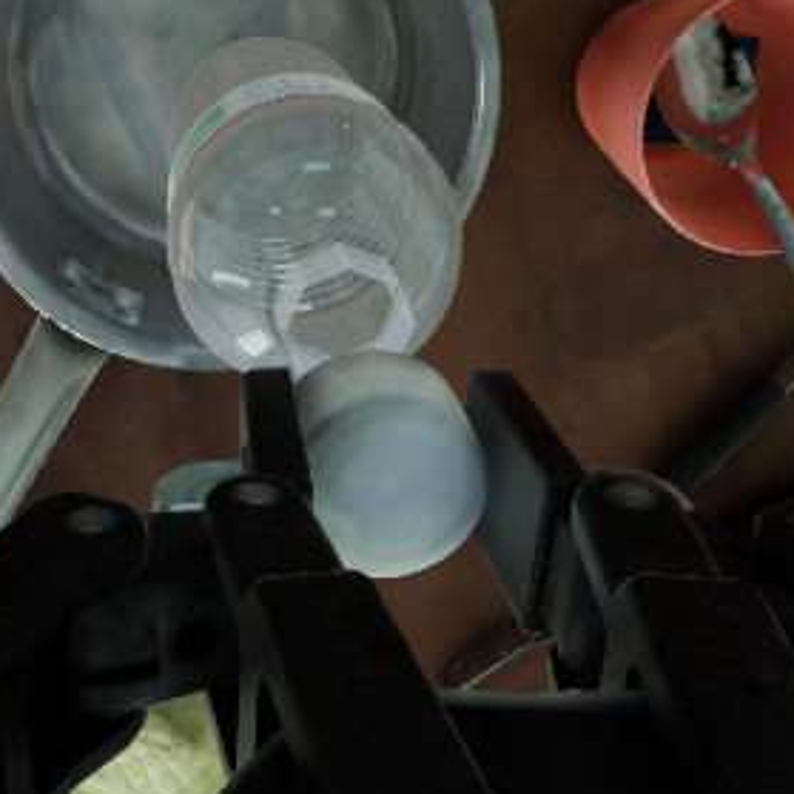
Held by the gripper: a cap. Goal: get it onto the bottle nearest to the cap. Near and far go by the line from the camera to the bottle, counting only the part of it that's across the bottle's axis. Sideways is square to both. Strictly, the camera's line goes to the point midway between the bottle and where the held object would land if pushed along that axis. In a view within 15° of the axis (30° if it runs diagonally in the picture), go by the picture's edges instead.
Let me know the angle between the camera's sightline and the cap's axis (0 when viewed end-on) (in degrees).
28
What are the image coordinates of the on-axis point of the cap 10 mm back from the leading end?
(378, 469)
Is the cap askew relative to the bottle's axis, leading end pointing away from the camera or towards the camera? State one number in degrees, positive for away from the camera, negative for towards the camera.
0
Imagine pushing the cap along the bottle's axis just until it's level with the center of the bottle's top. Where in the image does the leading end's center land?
(336, 356)
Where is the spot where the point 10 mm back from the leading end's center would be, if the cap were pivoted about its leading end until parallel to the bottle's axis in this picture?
(378, 469)
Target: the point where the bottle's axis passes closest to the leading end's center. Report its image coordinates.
(379, 404)
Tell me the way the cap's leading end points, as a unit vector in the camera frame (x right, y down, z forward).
[-0.02, -0.34, 0.94]
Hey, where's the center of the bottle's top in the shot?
(347, 327)
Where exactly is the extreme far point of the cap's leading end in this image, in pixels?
(398, 517)
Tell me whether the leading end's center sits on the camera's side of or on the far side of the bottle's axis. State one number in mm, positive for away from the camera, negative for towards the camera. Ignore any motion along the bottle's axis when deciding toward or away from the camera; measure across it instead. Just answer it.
4.6
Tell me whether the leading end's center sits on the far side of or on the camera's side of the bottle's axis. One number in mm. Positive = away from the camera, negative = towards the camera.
4.6
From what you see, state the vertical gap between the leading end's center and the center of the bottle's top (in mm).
33.5
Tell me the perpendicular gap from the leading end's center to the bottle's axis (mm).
5.9
